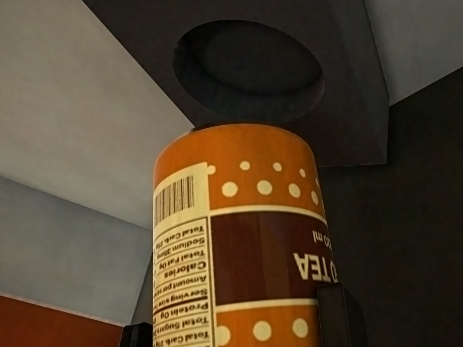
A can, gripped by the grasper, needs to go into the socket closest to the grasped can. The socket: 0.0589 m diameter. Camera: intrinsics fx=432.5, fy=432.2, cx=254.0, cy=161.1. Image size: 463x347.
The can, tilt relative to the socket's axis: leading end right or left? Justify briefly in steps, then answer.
Leading end at (233, 153)
50 mm back along its center line: (246, 292)
If it were straight, that would be at (200, 289)
The difference has a component of 45.4 px right
At about 3.17 px/mm, that's 45.4 / 3.17 = 14.3 mm
Its back end leans asin(14.3 / 50) = 17° that way, so its leading end points left
Answer: left
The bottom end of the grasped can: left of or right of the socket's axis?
right
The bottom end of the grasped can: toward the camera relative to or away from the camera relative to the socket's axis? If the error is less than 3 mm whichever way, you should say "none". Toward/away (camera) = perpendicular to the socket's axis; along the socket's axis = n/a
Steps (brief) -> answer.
Leading end at (233, 153), socket at (247, 79)
Gap along the axis ≈ 29.0 mm
Pushed straight in, it lands at (248, 92)
Its miss has a component of 12.1 px away from the camera
Scale that way ≈ 1.58 px/mm
Offset = 12.1 / 1.58 = 7.7 mm
Answer: away
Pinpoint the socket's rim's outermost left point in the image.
(172, 60)
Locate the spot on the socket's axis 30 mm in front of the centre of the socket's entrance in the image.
(231, 145)
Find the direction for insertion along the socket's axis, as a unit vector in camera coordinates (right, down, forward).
[0.18, -0.86, 0.47]
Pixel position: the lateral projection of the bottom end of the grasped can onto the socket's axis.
(231, 142)
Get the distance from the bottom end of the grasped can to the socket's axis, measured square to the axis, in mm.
7.8 mm
